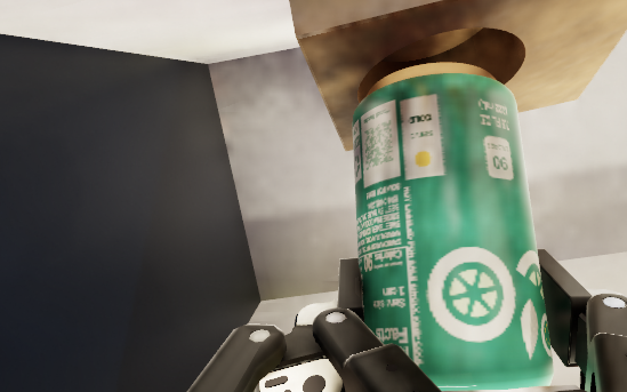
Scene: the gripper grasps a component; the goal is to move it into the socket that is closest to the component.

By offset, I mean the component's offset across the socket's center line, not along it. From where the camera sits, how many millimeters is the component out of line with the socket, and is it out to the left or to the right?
4.5 mm, to the left

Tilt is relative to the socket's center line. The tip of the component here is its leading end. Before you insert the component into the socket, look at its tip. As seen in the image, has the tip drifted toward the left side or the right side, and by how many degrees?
The right side, 8 degrees
